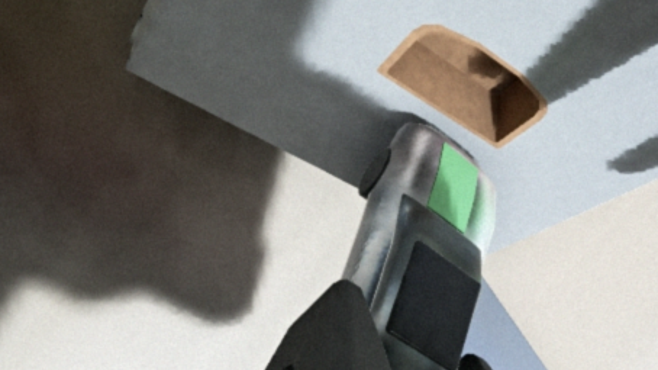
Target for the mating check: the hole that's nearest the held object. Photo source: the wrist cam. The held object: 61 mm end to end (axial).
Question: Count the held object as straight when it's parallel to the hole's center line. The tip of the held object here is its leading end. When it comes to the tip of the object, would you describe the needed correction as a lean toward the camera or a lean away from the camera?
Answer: Toward
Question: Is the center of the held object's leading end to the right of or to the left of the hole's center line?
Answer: left
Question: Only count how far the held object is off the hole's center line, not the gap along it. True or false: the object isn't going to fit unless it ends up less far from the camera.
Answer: True
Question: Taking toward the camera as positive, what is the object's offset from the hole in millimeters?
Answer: -13.5 mm
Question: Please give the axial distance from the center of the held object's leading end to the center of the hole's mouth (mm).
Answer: 1.4 mm
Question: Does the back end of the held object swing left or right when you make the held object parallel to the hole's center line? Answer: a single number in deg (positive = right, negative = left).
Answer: 11.7
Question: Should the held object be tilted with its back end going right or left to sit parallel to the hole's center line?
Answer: right
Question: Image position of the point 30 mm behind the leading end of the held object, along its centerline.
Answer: (402,294)
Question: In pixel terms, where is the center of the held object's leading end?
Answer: (450,150)
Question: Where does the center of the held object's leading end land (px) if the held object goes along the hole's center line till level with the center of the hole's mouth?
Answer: (451,144)
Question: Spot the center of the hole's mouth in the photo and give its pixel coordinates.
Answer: (470,88)
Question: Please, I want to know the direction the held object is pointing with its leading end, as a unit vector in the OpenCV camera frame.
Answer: [0.34, -0.87, 0.35]
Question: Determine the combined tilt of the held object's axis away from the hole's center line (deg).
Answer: 12.0°
